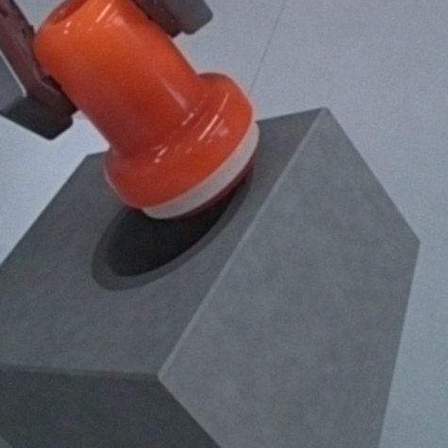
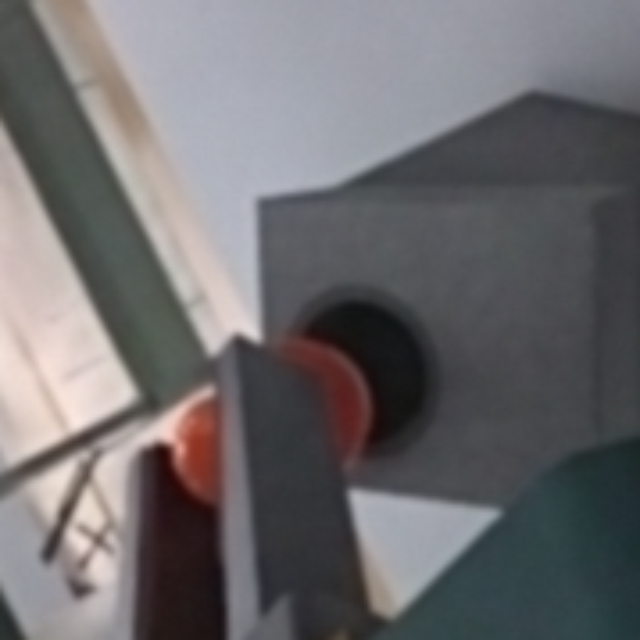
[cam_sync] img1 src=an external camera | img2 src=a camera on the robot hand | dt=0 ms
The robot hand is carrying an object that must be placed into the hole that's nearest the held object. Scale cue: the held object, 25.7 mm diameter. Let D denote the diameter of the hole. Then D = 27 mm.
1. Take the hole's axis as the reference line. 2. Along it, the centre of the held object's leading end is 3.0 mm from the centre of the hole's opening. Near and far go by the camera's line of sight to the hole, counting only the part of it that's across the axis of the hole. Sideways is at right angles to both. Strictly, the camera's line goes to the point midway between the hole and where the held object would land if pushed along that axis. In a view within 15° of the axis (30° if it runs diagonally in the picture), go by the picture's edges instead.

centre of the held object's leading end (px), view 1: (205, 174)
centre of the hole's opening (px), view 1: (170, 215)
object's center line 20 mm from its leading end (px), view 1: (132, 83)
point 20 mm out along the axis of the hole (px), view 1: (97, 127)
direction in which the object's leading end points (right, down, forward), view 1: [0.57, 0.71, 0.41]
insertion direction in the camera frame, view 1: [0.56, 0.72, 0.40]
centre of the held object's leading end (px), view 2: (318, 402)
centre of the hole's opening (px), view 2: (359, 371)
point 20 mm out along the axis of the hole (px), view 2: (306, 398)
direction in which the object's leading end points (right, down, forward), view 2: [0.44, -0.06, 0.90]
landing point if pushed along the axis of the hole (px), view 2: (326, 398)
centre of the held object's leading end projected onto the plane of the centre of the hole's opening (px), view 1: (216, 187)
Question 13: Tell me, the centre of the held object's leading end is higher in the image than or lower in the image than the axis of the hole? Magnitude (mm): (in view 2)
2 mm lower
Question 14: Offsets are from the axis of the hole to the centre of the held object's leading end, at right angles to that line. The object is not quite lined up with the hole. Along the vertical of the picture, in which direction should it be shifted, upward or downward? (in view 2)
Upward
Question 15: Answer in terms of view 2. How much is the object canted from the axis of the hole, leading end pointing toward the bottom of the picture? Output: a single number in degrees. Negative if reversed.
0
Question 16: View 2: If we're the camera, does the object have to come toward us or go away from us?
toward us
